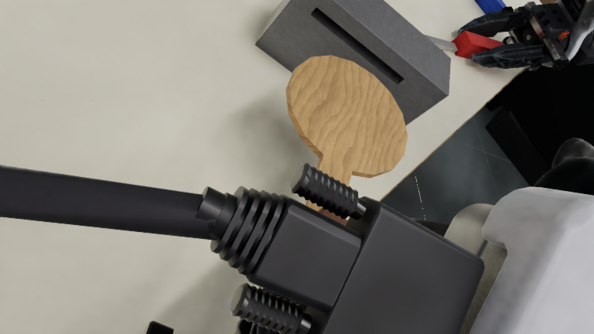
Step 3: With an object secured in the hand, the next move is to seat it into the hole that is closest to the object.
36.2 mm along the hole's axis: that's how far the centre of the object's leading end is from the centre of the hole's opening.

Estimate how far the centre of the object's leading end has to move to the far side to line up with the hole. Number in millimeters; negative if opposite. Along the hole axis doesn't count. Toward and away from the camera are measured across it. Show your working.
Leading end at (361, 70), hole at (358, 47)
Gap along the axis ≈ 36.2 mm
Pushed straight in, it lands at (370, 34)
Its miss has a component of 15.8 px to the near side
Scale that way ≈ 1.47 px/mm
Offset = 15.8 / 1.47 = 10.7 mm
So: 10.7

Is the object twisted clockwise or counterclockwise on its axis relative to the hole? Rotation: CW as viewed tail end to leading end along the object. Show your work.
Across its leading end, its midline runs from (345, 59) to (376, 79)
Matched to the hole, that would run from (346, 58) to (375, 81)
So it's rolled about 6° counterclockwise
So: Counterclockwise

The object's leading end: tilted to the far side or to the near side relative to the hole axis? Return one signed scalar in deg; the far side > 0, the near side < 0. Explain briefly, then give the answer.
If it were straight, the object would be seen about 36° from end-on
It's seen about 40° from end-on
Its tail end leans 40 - 36 = 4° to the far side, so its leading end points to the near side
So: -4

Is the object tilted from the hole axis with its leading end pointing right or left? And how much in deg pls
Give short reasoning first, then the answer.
Leading end at (361, 70)
50 mm back along its center line: (343, 136)
If it were straight, that would be at (345, 131)
The difference has a component of 0.2 px left
At about 2.12 px/mm, that's 0.2 / 2.12 = 0.1 mm
Its tail end leans asin(0.1 / 50) = 0° that way
So: 0°

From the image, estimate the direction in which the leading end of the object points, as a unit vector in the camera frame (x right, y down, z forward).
[0.25, -0.76, 0.60]

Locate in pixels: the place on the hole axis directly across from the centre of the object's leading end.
(348, 83)

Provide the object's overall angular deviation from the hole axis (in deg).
4°
